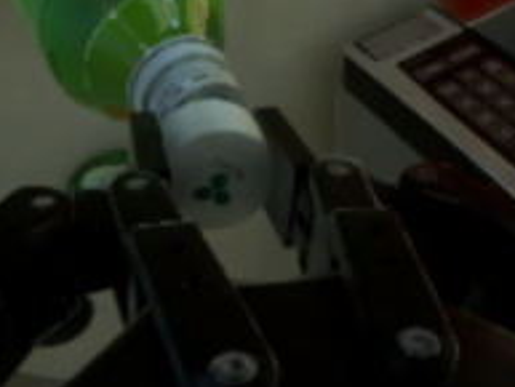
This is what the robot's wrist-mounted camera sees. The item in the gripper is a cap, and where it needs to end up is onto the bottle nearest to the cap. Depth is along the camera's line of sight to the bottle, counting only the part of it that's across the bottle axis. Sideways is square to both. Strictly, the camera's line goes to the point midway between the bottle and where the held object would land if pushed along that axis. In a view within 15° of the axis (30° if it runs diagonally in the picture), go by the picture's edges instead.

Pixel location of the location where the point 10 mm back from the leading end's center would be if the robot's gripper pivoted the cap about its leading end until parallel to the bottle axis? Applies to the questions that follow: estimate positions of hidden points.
(223, 171)
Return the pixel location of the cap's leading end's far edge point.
(232, 187)
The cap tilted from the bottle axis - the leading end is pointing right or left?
Right
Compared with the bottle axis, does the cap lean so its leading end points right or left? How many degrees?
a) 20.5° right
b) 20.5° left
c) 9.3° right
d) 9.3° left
c
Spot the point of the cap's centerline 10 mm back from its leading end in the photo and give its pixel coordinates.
(212, 168)
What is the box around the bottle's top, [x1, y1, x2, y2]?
[167, 82, 247, 157]
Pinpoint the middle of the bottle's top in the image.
(207, 121)
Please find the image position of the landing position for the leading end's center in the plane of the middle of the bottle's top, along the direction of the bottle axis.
(191, 129)
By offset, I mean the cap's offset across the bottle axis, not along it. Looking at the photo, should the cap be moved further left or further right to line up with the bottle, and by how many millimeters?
Further right, 5 mm
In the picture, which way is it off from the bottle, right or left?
left
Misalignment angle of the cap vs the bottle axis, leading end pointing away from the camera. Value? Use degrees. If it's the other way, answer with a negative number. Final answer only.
16.5
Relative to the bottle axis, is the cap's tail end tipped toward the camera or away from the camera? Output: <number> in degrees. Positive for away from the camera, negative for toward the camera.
-16.5
